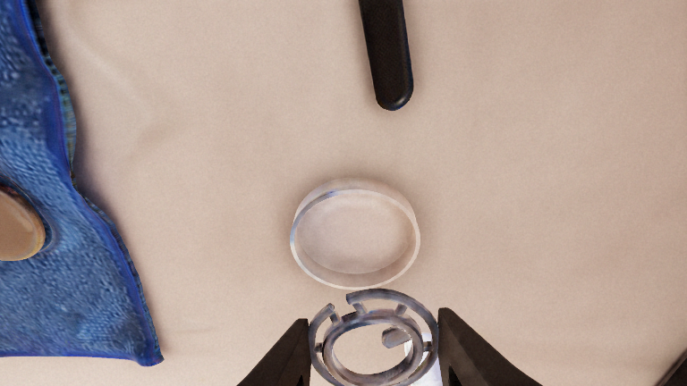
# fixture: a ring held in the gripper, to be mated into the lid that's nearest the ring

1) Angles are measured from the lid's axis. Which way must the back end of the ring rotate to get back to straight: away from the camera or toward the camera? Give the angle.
Away from the camera, 7.8°
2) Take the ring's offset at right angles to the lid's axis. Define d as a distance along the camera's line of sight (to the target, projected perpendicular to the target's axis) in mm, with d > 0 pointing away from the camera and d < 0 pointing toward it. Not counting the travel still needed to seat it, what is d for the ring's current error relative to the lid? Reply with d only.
5.2
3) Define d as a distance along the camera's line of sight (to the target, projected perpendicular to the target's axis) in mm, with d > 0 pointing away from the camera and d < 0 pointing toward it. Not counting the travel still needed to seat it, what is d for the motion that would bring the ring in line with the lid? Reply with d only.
-5.2
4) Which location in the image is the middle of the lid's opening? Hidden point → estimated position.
[354, 244]
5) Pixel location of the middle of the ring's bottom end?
[370, 341]
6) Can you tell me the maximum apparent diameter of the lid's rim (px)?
122 px
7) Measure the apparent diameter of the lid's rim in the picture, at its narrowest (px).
93 px
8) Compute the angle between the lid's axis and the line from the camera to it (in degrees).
40.4°
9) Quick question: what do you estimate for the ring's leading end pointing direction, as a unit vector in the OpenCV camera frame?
[0.03, -0.42, 0.91]
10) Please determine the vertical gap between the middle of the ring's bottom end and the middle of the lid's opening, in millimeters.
37.0 mm
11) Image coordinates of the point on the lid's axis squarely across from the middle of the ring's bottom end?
[355, 329]
